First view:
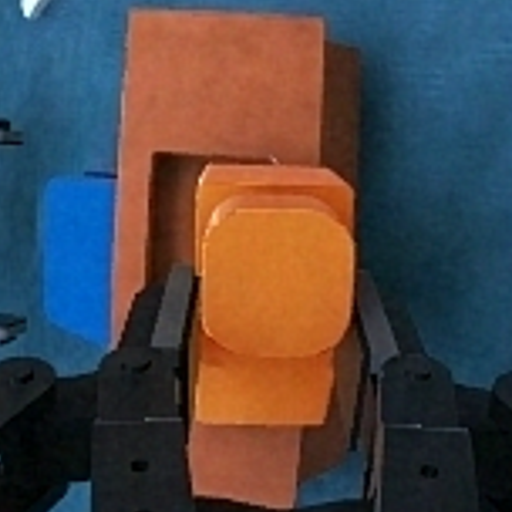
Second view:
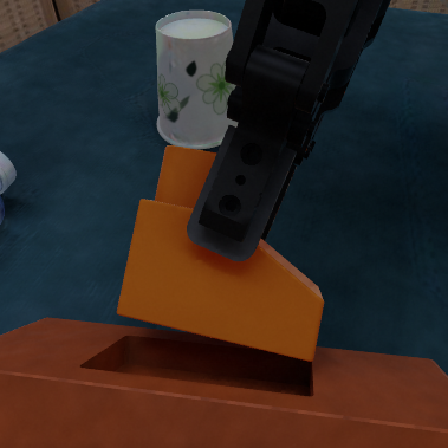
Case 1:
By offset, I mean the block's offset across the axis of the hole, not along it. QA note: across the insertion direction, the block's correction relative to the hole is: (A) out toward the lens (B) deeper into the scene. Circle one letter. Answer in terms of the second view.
A

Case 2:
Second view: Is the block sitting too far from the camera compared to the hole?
Yes

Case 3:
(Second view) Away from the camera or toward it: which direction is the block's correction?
Toward the camera.

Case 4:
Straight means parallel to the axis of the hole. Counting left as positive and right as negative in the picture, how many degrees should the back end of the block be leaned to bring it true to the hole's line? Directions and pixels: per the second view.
8°

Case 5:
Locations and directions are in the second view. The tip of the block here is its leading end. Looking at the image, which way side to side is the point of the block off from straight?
Left

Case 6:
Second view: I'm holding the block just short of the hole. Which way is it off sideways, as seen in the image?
Right.
